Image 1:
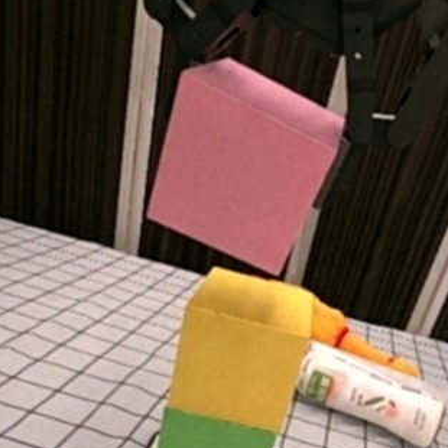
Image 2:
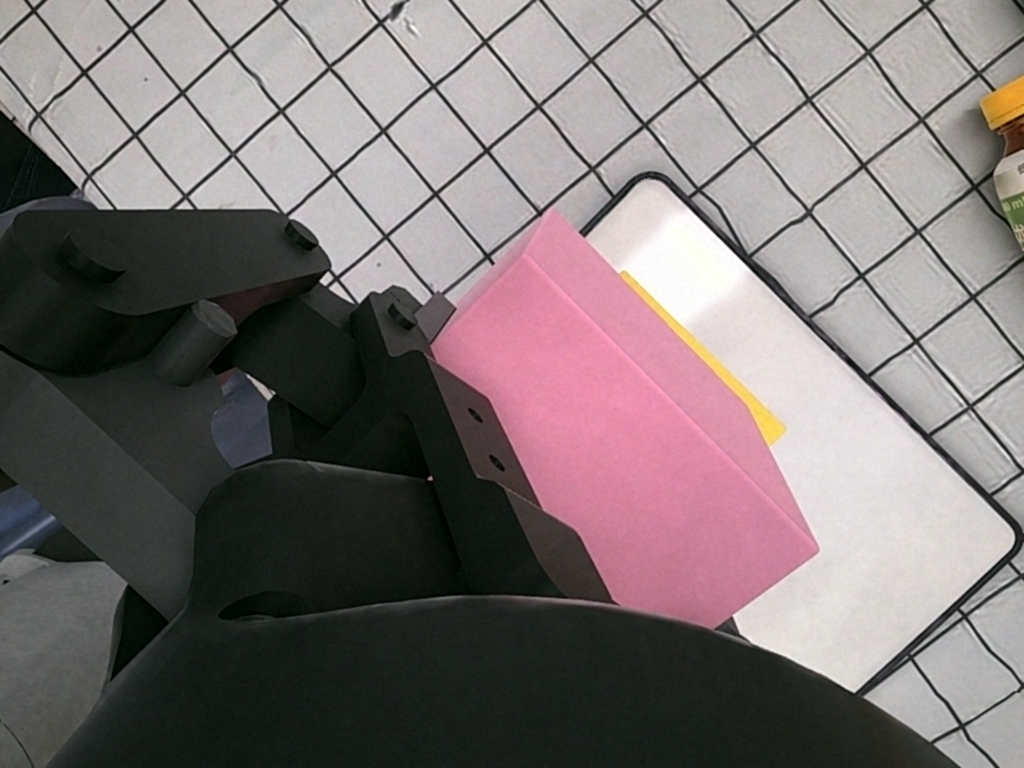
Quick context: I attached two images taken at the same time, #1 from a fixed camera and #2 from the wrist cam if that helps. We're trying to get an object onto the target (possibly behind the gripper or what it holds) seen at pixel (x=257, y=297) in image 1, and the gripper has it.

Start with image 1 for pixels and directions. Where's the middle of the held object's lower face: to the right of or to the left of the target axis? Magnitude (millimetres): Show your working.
Leading end at [232, 221], target at [257, 297]
Gap along the axis ≈ 43.7 mm
Pushed straight on, it lands at [217, 291]
Its miss has a component of 40.5 px to the left
Scale that way ≈ 1.67 px/mm
Offset = 40.5 / 1.67 = 24.3 mm
So: left, 24.3 mm
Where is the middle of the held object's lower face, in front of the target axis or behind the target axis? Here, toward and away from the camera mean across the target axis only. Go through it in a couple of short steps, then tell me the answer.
Leading end at [232, 221], target at [257, 297]
Gap along the axis ≈ 43.7 mm
Pushed straight on, it lands at [217, 291]
Its miss has a component of 2.6 px toward the viewer
Scale that way ≈ 0.62 px/mm
Offset = 2.6 / 0.62 = 4.2 mm
So: in front
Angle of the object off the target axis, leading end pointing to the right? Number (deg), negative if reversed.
-8
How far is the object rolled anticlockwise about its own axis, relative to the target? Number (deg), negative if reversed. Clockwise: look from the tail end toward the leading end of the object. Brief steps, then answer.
Across its leading end, its midline runs from [172, 193] to [288, 247]
Matched to the target, that would run from [172, 194] to [288, 246]
So it's rolled about 1° clockwise
So: -1
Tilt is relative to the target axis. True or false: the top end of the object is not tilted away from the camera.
True
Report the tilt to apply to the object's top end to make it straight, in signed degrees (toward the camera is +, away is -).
-13°
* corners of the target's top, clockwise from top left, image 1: [213, 266], [313, 293], [311, 337], [184, 304]
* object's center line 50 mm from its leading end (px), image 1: [263, 137]
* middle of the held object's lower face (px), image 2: [551, 402]
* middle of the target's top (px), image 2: [624, 430]
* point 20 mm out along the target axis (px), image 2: [628, 438]
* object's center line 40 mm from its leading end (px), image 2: [538, 468]
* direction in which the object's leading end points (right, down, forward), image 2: [0.11, -0.32, 0.94]
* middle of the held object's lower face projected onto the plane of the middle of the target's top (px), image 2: [554, 390]
